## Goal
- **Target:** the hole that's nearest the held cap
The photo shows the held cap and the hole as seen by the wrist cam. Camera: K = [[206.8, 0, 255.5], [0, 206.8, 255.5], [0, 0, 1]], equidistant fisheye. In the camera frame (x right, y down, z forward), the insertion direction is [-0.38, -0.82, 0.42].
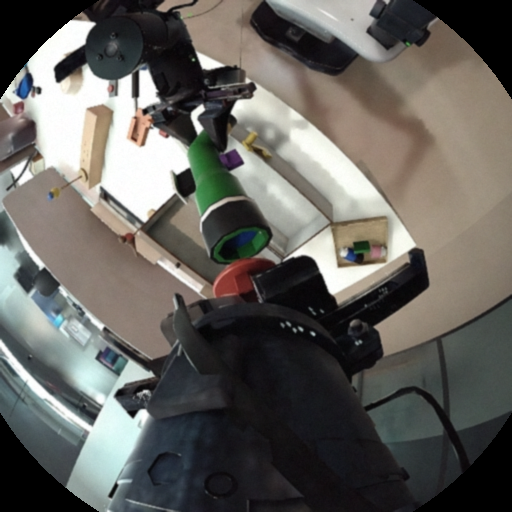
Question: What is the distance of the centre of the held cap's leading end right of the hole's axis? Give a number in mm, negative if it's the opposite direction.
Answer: -7.3
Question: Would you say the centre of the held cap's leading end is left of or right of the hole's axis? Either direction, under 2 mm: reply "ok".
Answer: Left
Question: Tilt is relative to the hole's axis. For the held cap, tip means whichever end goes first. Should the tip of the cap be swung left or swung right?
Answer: It should be swung left.
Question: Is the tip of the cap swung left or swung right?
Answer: It's swung right.
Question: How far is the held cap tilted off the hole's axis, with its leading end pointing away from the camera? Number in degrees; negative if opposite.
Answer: 17
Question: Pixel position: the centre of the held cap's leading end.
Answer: [244, 273]
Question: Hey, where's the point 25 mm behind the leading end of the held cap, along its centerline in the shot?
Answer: [253, 297]
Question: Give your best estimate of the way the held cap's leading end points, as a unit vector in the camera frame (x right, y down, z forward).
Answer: [-0.30, -0.68, 0.67]
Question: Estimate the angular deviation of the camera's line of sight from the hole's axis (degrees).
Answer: 61°
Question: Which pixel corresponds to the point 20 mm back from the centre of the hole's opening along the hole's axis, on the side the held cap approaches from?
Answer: [250, 265]
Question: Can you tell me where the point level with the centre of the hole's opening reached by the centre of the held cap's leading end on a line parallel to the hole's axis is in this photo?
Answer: [234, 250]
